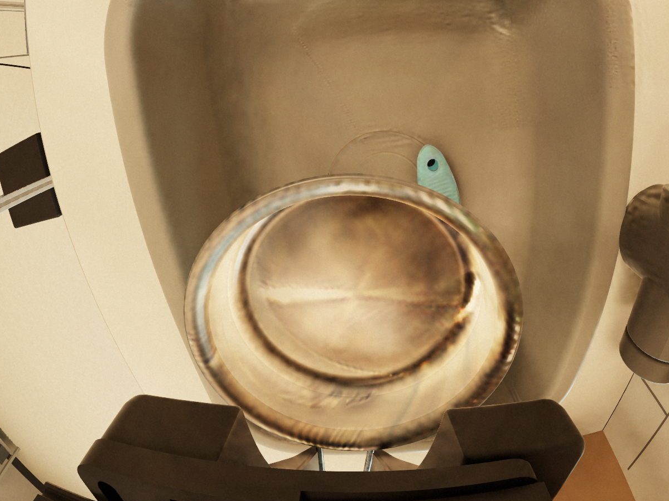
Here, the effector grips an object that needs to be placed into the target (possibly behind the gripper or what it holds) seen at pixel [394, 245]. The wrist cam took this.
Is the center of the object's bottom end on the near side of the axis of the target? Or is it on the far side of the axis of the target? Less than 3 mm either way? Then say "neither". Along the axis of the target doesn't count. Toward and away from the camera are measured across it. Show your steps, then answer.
Leading end at (354, 296), target at (394, 245)
Gap along the axis ≈ 0.6 mm
Pushed straight in, it lands at (354, 295)
Its miss has a component of 49.1 px to the far side
Scale that way ≈ 2.62 px/mm
Offset = 49.1 / 2.62 = 18.7 mm
Answer: Far side
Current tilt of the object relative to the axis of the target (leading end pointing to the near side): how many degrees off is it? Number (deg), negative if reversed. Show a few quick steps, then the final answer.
If it were straight, the object would be seen about 32° from end-on
It's seen about 32° from end-on
Its rear end leans 32 - 32 = 0°
Answer: 0
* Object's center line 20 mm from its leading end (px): (351, 331)
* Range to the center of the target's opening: 11.5 cm
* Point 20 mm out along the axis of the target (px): (399, 274)
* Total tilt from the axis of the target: 1°
